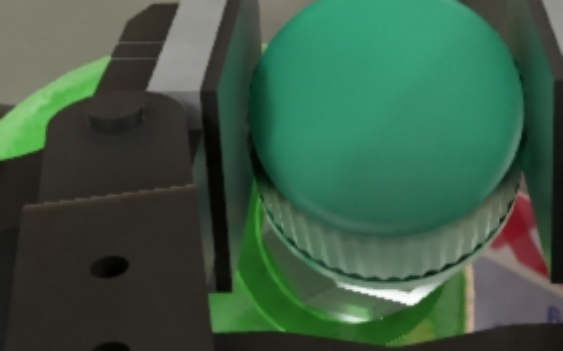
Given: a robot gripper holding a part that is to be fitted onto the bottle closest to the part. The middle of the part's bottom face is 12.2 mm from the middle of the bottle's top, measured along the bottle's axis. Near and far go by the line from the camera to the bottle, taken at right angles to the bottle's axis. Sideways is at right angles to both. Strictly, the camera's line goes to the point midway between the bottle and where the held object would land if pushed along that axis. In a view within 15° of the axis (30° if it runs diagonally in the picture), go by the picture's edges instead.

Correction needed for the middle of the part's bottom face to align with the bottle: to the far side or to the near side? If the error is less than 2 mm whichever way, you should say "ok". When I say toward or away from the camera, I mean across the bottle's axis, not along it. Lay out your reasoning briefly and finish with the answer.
Leading end at [387, 157], bottle at [389, 200]
Gap along the axis ≈ 12.2 mm
Pushed straight on, it lands at [348, 182]
Its miss has a component of 26.2 px to the near side
Scale that way ≈ 7.09 px/mm
Offset = 26.2 / 7.09 = 3.7 mm
Answer: Far side

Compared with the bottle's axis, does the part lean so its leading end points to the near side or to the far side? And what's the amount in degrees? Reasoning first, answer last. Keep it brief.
Leading end at [387, 157]
10 mm back along its center line: [386, 123]
If it were straight, that would be at [424, 134]
The difference has a component of 22.6 px to the near side
At about 7.79 px/mm, that's 22.6 / 7.79 = 2.9 mm
Its back end leans asin(2.9 / 10) = 17° that way, so its leading end points to the far side
Answer: Far side, 17°

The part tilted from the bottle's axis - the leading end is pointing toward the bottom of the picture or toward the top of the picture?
Down

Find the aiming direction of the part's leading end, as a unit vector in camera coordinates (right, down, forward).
[0.03, 0.53, 0.85]

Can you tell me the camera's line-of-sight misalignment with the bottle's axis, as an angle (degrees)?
28°

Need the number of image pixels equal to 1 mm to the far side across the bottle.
7.0
